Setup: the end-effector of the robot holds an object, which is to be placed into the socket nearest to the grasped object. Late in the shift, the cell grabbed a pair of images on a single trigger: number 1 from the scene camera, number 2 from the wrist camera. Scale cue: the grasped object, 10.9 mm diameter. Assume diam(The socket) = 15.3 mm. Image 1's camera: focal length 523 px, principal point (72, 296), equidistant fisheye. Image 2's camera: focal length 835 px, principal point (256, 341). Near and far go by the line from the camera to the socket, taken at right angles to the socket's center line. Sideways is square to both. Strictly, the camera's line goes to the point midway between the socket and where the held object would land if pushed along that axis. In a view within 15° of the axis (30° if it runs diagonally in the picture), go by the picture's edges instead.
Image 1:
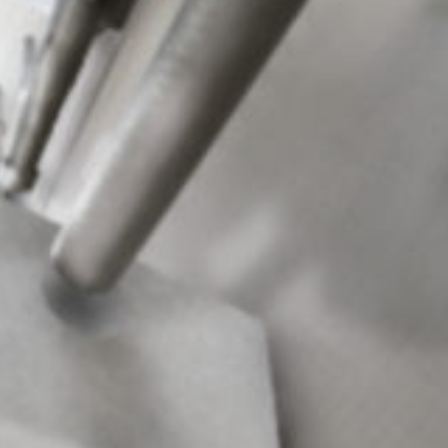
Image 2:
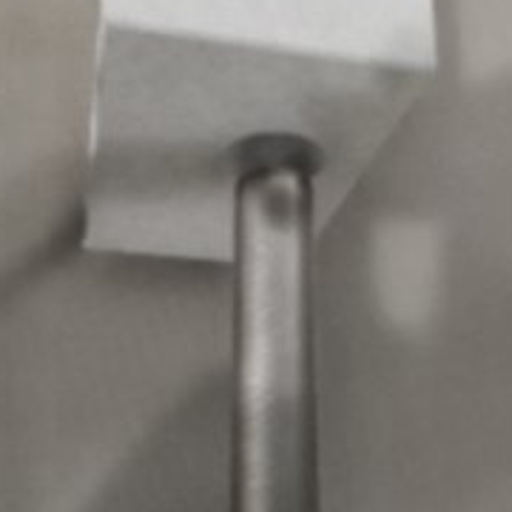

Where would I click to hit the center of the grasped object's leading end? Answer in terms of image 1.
(84, 268)
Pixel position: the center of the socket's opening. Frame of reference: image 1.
(86, 295)
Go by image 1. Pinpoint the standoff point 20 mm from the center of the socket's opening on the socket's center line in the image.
(154, 204)
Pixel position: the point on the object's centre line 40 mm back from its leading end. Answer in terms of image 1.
(231, 23)
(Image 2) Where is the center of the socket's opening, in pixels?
(273, 161)
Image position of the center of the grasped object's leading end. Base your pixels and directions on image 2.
(273, 185)
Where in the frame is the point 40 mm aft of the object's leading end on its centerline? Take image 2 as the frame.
(275, 470)
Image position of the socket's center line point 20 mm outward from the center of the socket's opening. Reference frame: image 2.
(274, 290)
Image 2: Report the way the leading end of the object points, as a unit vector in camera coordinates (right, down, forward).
[0.00, -0.93, 0.36]
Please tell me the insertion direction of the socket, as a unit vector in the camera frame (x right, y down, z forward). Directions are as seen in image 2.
[0.00, -0.95, 0.30]
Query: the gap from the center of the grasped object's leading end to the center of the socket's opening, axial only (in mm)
5.6 mm
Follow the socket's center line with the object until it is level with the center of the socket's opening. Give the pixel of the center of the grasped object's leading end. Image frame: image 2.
(273, 149)
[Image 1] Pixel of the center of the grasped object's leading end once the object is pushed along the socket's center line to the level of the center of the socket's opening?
(67, 291)
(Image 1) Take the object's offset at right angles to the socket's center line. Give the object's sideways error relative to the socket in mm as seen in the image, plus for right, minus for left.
-2.8 mm
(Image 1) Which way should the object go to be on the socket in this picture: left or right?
right
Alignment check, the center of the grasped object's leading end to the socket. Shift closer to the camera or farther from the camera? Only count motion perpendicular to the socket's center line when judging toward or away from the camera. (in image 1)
Farther
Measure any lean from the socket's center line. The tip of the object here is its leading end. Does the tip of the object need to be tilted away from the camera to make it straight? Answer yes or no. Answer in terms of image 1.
no
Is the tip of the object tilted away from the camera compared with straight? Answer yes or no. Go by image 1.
yes
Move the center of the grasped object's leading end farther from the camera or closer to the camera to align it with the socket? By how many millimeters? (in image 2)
Farther, 3.2 mm
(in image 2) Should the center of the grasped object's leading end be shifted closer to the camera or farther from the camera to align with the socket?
Farther
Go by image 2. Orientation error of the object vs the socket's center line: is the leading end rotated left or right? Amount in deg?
0°
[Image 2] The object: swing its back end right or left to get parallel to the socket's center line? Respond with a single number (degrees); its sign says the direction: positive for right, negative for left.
0
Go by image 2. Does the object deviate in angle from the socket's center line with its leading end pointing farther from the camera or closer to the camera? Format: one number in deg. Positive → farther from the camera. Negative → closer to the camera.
4
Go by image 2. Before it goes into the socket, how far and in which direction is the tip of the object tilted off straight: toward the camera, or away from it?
4° away from the camera
